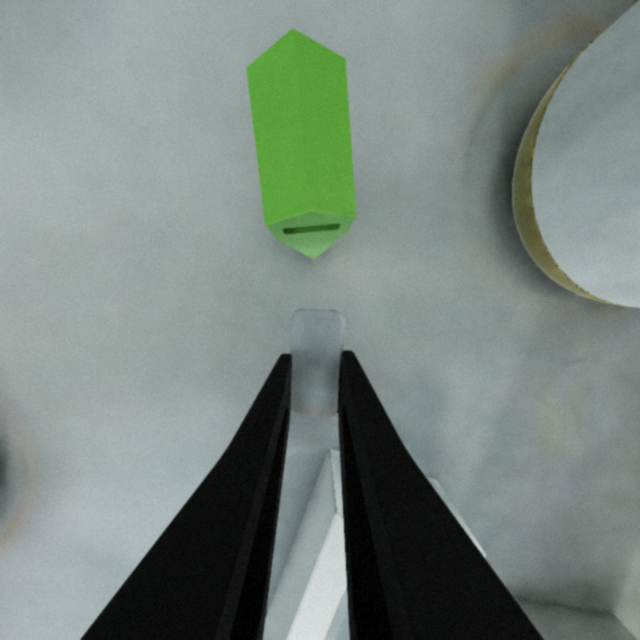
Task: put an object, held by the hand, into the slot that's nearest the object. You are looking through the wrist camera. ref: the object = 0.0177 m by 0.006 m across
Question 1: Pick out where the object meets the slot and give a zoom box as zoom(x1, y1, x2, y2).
zoom(150, 210, 420, 480)
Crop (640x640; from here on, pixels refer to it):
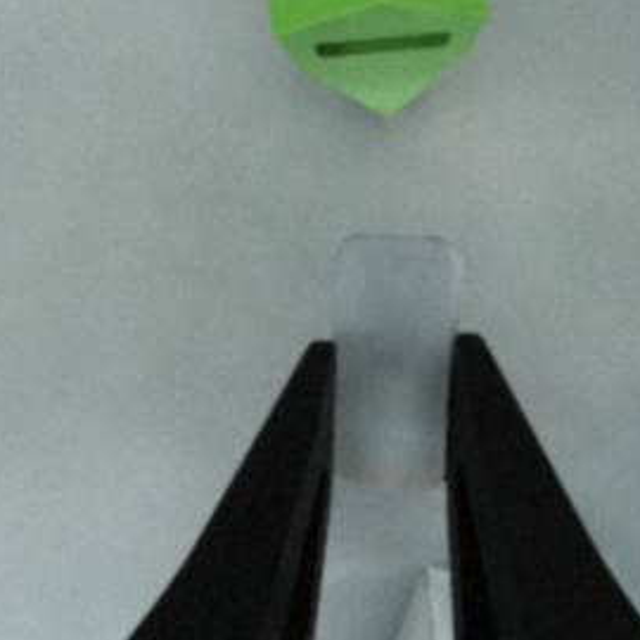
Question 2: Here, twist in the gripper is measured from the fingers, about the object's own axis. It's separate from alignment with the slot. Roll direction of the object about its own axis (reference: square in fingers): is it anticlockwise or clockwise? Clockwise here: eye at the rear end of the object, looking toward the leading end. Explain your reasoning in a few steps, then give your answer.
Across its leading end, its midline runs from (348, 232) to (454, 237)
Square in the fingers, that would run from (344, 232) to (455, 237)
So it's rolled about 18° anticlockwise
Answer: Anticlockwise
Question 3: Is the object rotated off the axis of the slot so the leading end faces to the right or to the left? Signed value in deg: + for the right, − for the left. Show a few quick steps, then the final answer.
Leading end at (400, 234)
30 mm back along its center line: (391, 440)
If it were straight, that would be at (418, 435)
The difference has a component of 27.2 px to the left
At about 6.78 px/mm, that's 27.2 / 6.78 = 4.0 mm
Its rear end leans asin(4.0 / 30) = 8° that way, so its leading end points to the right
Answer: 8
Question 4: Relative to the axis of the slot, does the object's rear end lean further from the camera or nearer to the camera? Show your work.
If it were straight, the object would be seen about 94° from end-on
It's seen about 91° from end-on
Its rear end leans 94 - 91 = 3° nearer to the camera, so its leading end points further from the camera
Answer: Nearer
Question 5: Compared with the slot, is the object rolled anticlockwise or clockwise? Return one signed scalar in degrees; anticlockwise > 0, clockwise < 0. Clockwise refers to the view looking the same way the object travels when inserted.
17
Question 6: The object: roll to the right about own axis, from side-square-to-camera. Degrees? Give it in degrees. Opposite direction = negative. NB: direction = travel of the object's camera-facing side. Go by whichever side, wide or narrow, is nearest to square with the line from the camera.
-17
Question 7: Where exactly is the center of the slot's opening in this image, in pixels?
(382, 45)
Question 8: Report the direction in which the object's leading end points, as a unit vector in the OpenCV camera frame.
[0.04, -1.00, -0.07]
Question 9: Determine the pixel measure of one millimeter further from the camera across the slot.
2.2
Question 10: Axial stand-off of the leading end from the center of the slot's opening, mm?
25.9 mm
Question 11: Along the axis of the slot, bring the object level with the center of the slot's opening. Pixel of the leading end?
(382, 45)
